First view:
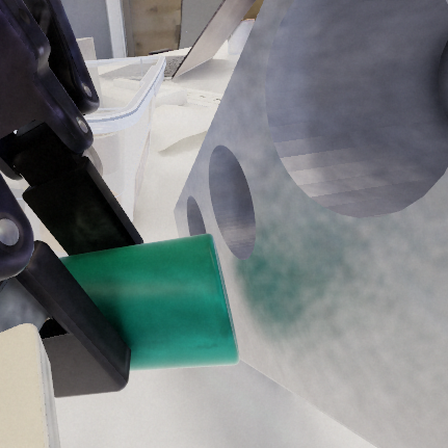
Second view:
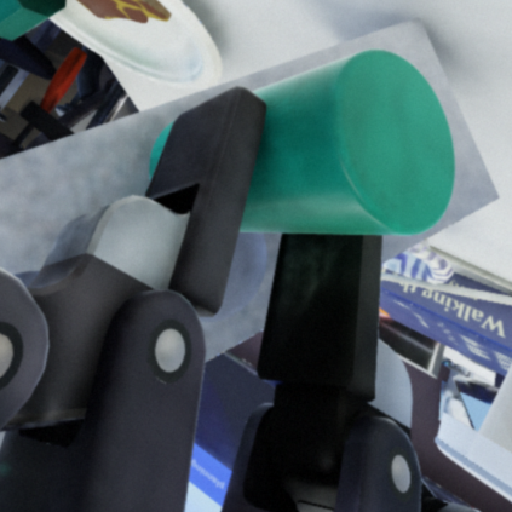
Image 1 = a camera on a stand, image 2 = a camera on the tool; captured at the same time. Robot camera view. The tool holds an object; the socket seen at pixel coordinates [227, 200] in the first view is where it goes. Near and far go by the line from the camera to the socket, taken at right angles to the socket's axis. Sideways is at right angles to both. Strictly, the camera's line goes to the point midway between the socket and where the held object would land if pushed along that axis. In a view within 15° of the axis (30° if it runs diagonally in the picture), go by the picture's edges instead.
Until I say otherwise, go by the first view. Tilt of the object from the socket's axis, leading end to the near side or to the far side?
near side
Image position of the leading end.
(225, 292)
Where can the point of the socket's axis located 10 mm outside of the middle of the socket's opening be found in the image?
(193, 205)
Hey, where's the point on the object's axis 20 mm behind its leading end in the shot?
(150, 300)
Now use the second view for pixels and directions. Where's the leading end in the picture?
(198, 171)
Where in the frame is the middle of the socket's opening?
(211, 256)
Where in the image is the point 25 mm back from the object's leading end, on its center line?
(259, 161)
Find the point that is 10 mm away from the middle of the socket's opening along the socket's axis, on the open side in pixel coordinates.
(223, 262)
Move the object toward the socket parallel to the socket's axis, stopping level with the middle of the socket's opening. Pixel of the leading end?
(192, 171)
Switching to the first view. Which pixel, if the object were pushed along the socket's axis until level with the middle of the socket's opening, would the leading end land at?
(250, 287)
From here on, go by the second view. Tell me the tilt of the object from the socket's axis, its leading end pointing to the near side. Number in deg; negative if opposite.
15
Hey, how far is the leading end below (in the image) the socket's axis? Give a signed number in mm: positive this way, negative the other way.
-20
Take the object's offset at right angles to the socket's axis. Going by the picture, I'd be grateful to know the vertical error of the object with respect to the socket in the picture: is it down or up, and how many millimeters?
Up, 20 mm
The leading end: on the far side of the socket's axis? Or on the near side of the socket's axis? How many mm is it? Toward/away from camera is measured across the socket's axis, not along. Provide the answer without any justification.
10 mm to the near side
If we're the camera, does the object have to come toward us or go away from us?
away from us
